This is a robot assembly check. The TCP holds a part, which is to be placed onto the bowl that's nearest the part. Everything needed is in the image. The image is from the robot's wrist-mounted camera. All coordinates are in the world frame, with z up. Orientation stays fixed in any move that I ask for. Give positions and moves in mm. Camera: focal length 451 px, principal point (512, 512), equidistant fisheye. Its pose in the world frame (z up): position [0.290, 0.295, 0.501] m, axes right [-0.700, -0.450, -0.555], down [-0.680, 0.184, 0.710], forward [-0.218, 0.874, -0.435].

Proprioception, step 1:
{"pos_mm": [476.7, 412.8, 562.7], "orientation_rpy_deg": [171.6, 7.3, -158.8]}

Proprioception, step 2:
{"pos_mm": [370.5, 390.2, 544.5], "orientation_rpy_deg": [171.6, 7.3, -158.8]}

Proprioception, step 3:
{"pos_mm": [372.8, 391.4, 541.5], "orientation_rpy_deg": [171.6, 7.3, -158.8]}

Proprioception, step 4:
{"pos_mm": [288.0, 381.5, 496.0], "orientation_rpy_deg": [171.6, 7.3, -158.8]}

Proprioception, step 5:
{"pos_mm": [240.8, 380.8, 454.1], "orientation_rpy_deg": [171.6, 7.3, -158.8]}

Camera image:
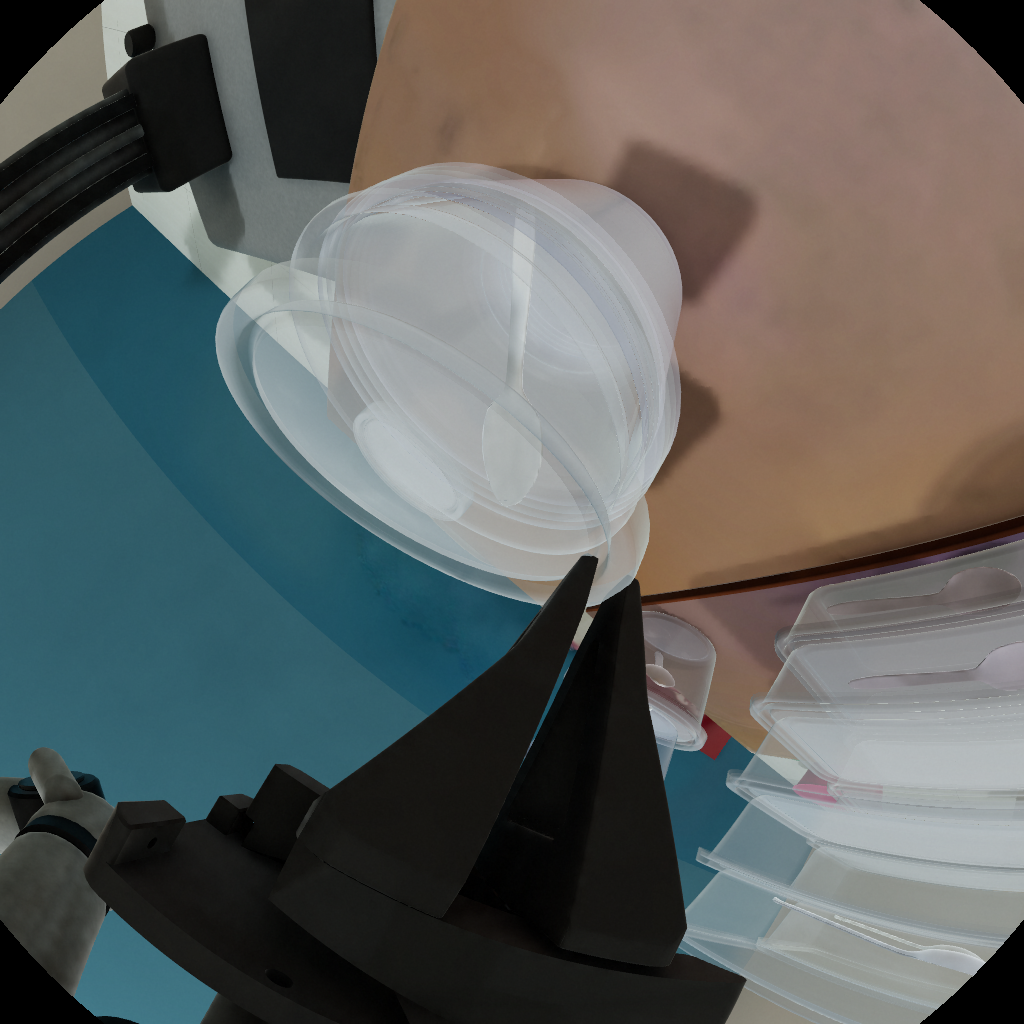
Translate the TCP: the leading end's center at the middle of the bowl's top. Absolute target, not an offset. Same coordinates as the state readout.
[248.6, 380.5, 439.8]
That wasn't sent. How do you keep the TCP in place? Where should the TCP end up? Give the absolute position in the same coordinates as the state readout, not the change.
[240.8, 380.8, 454.1]
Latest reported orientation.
[171.6, 7.3, -158.8]
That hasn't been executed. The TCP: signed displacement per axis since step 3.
[-132.0, -10.6, -87.4]
